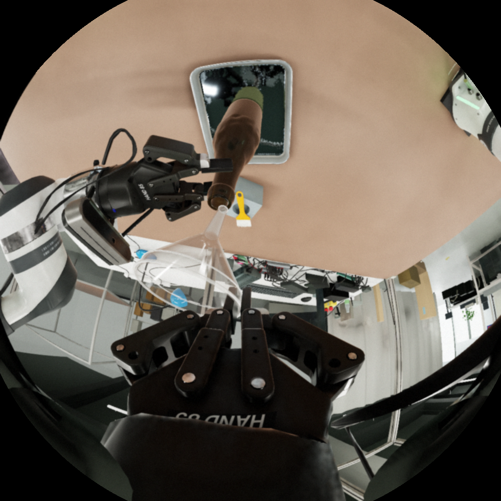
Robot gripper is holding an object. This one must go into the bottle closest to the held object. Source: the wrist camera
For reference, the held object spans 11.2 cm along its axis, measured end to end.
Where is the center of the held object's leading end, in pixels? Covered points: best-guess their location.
[223, 208]
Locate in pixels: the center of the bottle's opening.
[219, 203]
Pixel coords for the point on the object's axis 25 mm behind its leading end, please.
[216, 223]
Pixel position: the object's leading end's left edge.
[218, 207]
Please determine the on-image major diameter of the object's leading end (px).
11
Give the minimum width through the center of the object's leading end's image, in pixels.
8
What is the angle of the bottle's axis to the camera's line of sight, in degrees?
48
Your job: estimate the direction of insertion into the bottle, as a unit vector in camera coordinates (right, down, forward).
[0.08, -0.86, 0.50]
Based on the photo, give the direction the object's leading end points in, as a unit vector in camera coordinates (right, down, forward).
[0.21, -0.77, 0.60]
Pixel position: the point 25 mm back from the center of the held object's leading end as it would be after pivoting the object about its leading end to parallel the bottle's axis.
[219, 226]
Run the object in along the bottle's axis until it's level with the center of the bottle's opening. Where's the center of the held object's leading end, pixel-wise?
[223, 206]
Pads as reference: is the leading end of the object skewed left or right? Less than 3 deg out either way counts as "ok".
right
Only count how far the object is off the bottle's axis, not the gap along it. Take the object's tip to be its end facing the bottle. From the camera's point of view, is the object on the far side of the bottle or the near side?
The far side
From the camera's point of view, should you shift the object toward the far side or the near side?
The near side
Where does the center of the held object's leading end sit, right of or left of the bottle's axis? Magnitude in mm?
6.1 mm right
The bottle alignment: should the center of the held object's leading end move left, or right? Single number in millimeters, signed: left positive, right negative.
+6.1
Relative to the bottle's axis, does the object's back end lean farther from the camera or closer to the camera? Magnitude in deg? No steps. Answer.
6 deg closer
